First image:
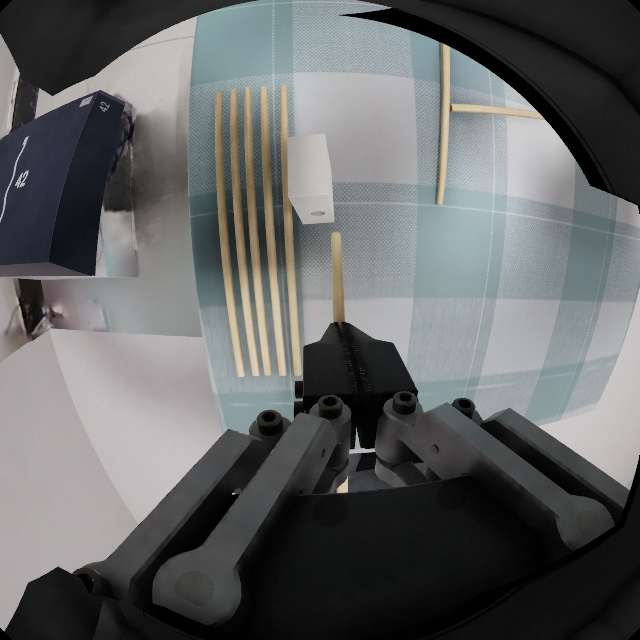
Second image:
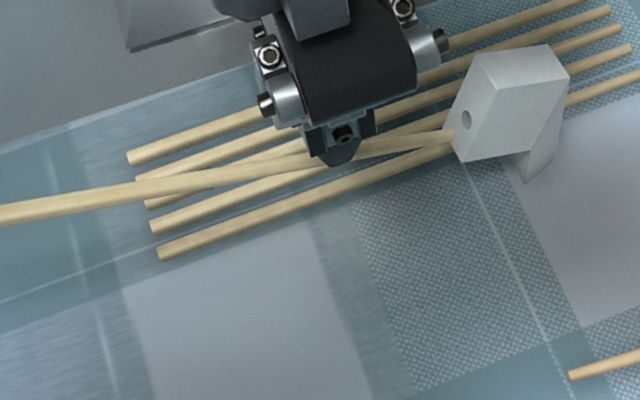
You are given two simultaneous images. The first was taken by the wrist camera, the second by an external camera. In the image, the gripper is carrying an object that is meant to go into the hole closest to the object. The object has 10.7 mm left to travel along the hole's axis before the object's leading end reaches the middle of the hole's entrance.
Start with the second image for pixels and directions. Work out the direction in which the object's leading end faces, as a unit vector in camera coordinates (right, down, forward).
[0.91, -0.18, 0.37]
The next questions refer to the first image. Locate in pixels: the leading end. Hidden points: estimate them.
(335, 232)
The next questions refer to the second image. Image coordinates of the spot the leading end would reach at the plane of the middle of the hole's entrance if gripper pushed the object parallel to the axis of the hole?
(480, 129)
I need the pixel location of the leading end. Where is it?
(452, 134)
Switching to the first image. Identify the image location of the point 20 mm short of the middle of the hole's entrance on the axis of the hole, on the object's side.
(319, 256)
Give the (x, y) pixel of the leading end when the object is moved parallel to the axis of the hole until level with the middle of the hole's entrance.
(334, 209)
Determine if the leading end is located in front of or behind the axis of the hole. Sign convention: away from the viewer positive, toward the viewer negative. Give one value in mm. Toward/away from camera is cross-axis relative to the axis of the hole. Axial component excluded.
-4.4
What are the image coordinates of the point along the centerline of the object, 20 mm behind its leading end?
(337, 278)
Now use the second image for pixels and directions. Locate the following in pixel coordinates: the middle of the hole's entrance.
(466, 119)
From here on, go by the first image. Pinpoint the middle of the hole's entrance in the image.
(318, 213)
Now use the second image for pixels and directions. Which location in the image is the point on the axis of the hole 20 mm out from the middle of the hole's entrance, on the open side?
(414, 128)
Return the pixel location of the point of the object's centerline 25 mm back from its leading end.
(384, 146)
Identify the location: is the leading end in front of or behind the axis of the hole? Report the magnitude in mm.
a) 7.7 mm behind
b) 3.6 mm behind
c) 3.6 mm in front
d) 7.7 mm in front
d
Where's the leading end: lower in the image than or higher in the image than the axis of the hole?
Lower
